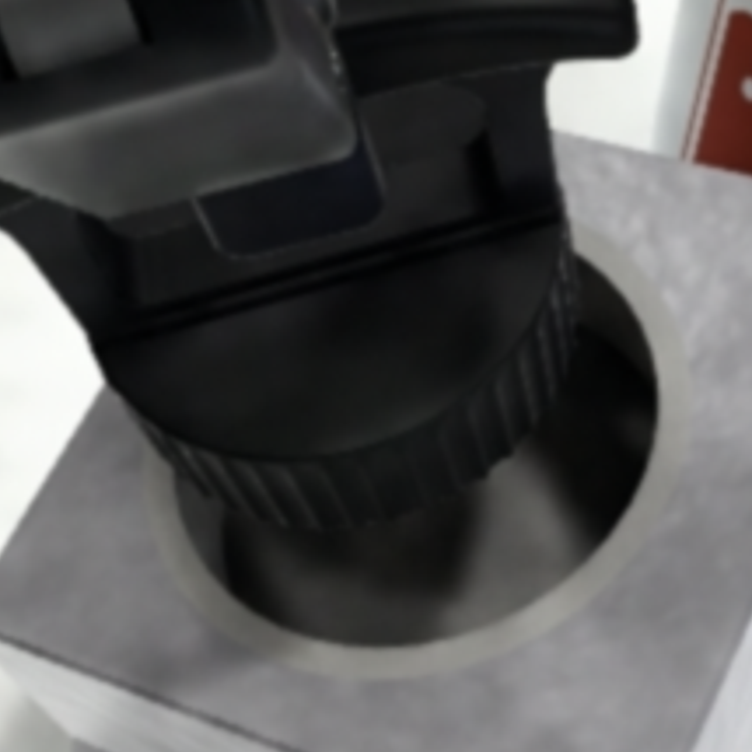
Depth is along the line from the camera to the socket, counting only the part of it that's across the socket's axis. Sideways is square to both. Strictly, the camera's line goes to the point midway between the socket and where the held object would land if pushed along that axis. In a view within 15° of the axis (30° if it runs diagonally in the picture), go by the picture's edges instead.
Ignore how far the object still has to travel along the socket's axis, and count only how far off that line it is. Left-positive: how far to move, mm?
-1.8 mm

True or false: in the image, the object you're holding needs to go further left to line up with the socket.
False

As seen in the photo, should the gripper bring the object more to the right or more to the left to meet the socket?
It should bring it more to the right.

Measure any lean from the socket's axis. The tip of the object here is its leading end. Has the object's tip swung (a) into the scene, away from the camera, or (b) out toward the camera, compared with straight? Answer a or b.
a

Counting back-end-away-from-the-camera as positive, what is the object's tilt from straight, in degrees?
-4 degrees

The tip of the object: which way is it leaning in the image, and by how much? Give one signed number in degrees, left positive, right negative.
2°

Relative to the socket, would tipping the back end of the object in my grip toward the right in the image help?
No

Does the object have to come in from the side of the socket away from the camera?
Yes
